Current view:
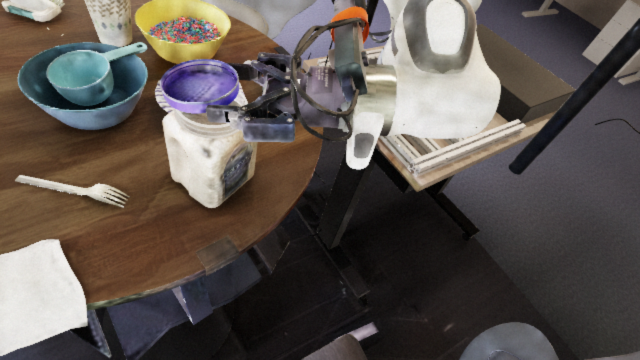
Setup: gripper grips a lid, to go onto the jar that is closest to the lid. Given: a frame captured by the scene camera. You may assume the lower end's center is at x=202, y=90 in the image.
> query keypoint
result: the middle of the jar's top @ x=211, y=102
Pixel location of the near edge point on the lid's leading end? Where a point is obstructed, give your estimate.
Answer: x=202, y=113
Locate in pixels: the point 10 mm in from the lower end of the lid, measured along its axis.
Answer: x=200, y=83
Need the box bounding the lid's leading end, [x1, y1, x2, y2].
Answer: [163, 70, 239, 113]
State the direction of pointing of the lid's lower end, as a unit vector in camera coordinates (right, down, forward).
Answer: [-0.06, 0.65, 0.76]
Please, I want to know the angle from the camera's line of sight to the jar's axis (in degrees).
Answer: 51
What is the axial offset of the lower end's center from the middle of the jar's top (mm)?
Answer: 14.4
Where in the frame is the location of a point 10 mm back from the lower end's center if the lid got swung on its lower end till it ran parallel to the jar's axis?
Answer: x=202, y=84
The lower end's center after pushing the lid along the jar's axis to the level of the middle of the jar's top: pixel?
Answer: x=202, y=99
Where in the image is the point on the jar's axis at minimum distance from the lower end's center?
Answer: x=211, y=92
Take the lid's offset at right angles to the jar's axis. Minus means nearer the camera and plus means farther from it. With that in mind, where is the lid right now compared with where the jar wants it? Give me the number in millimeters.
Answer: +3.7 mm
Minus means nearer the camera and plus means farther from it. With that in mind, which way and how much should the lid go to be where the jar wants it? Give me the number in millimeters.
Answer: -3.7 mm
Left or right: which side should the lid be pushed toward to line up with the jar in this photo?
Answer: right
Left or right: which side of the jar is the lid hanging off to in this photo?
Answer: left
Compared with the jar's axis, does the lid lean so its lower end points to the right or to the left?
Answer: right
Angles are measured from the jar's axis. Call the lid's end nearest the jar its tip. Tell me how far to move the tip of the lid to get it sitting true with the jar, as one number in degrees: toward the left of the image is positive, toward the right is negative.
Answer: 8°
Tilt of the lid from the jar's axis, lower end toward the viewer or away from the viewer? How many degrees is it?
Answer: 2° toward
